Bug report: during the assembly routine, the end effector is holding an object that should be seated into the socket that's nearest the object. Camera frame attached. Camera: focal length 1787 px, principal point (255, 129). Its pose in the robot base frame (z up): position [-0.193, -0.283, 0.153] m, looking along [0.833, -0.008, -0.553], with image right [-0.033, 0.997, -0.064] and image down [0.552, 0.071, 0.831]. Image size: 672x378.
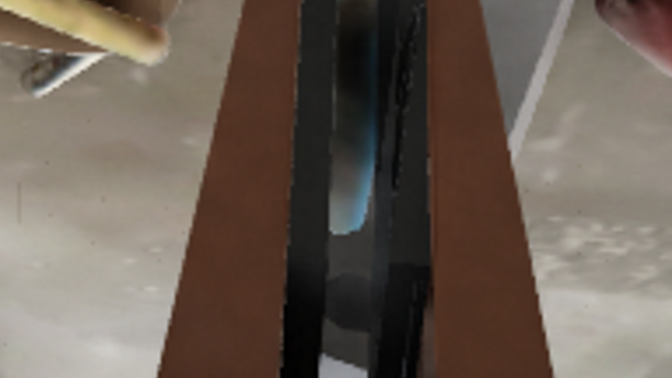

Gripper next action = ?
Swing the object's back end 12° toward the viewer, pivoting on its leading end. Move the object 2 mm to the right and 5 mm toward the viewer. Then guide it straight in.
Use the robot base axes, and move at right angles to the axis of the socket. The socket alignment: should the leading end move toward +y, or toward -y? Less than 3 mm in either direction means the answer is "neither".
neither
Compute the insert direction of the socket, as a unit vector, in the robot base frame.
[1.00, 0.00, 0.00]
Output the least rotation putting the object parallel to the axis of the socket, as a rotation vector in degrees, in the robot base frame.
[0, 13, -1]
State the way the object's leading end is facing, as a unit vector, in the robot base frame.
[0.98, 0.01, 0.22]
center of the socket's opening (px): (353, 302)
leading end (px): (340, 224)
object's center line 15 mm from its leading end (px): (350, 115)
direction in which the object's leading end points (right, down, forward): [-0.03, 0.72, 0.69]
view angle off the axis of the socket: 28°
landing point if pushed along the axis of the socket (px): (336, 252)
